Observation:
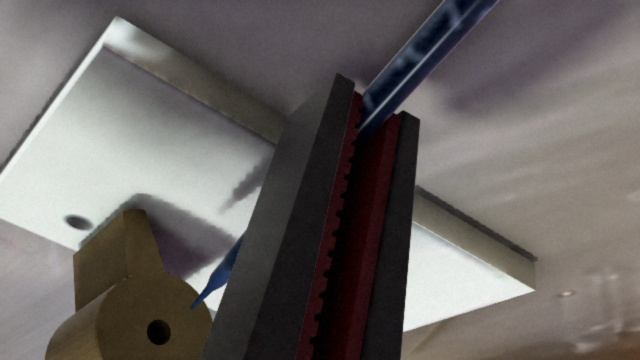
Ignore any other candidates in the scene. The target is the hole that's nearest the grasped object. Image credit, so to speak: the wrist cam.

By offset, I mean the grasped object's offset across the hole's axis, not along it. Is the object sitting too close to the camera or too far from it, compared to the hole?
Too far
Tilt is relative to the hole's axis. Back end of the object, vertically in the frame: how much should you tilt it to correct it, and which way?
12.2°, down
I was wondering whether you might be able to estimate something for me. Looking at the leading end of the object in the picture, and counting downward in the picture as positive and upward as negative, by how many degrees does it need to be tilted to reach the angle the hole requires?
-12.2°
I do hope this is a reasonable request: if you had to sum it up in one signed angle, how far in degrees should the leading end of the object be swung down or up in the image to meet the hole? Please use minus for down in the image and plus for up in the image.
+12.2°
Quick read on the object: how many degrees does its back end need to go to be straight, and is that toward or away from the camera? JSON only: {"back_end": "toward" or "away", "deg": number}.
{"back_end": "toward", "deg": 5.2}
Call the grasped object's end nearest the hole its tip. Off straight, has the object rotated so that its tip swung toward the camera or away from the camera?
Toward the camera
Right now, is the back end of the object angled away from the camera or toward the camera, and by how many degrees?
Away from the camera, 5.2 degrees
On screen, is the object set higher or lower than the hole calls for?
higher
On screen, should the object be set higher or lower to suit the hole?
lower
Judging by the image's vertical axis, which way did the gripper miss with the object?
Up
